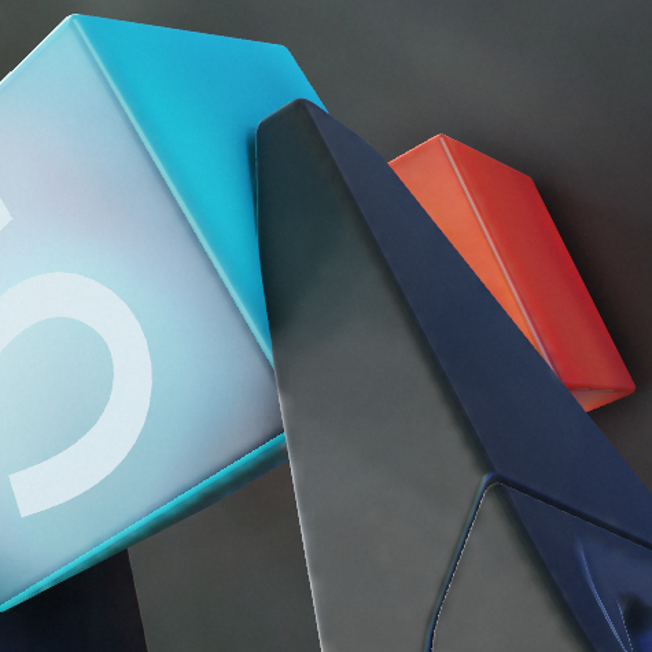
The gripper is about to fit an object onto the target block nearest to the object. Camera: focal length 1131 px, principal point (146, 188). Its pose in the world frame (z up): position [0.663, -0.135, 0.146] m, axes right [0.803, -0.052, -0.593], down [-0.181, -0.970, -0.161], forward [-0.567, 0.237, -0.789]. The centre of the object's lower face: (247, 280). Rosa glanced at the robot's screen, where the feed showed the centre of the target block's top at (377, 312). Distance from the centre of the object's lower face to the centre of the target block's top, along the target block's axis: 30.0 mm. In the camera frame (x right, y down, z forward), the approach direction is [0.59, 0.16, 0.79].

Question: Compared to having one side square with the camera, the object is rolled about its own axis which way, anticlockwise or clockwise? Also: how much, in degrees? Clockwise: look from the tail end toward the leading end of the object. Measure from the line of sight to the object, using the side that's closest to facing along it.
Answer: anticlockwise, 21°

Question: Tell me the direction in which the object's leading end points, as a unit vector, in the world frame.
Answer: [-0.01, 0.20, -0.98]

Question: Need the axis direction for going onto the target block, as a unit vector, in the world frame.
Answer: [0.00, 0.00, -1.00]

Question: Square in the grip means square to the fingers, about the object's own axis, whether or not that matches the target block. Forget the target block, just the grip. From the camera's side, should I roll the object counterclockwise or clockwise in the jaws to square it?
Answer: clockwise

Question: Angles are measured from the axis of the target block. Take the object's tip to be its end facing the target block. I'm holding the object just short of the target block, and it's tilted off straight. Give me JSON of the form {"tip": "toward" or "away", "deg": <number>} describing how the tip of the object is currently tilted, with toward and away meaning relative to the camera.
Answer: {"tip": "away", "deg": 4}

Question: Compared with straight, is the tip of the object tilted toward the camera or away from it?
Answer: The tip is tilted 4° away from the camera.

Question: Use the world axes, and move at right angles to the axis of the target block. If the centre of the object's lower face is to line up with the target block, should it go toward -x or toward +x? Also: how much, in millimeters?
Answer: -x, 2 mm

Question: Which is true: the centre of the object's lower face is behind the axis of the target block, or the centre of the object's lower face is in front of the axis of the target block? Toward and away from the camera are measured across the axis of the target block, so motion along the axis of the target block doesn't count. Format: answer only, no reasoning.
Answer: in front

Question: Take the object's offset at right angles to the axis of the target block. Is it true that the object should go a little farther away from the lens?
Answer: Yes

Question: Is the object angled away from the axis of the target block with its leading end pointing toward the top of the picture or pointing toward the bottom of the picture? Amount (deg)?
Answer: up, 11°

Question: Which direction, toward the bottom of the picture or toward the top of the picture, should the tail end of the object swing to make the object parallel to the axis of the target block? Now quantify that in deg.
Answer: up, 11°

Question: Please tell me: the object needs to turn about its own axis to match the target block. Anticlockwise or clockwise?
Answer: clockwise

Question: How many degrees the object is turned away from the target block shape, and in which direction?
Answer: 5° counterclockwise
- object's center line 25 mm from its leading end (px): (72, 316)
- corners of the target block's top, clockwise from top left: (225, 251), (442, 128), (565, 387), (314, 493)
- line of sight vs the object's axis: 30°
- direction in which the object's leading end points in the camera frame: [0.56, -0.03, 0.82]
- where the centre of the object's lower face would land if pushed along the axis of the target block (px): (391, 307)
